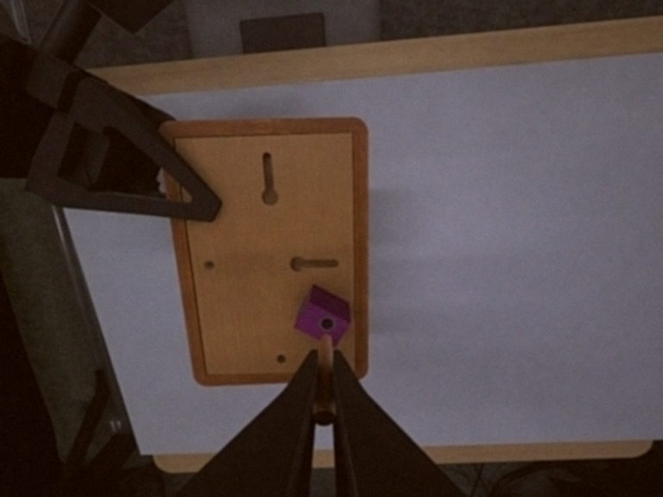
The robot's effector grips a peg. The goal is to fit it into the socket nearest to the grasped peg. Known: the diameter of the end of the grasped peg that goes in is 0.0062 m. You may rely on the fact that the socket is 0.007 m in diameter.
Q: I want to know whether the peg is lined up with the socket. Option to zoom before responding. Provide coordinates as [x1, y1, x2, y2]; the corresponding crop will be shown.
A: [280, 290, 380, 390]
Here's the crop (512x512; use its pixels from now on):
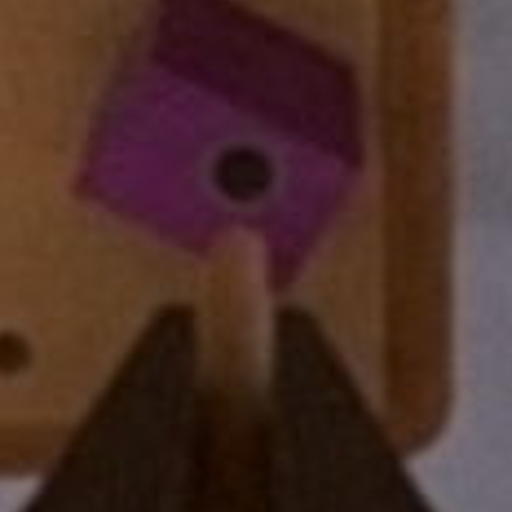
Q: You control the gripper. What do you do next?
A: Tilt the peg's rear end 5° toward the viewer, pivoting on its leading end. Shift the peg 2 mm away from the viewer. Then guide it straight in.
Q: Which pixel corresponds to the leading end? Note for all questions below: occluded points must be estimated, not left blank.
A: [237, 249]
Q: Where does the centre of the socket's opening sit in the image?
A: [243, 173]
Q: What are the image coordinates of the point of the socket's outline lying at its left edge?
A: [210, 171]
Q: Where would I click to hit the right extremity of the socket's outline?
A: [276, 176]
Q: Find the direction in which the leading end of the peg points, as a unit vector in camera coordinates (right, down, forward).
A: [0.00, -0.32, 0.95]
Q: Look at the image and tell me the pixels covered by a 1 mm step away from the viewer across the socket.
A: 8.4
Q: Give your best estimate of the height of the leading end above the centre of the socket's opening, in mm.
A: 17
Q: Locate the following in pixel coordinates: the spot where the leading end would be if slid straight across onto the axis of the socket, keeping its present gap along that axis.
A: [236, 268]
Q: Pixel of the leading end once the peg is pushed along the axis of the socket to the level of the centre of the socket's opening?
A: [244, 157]
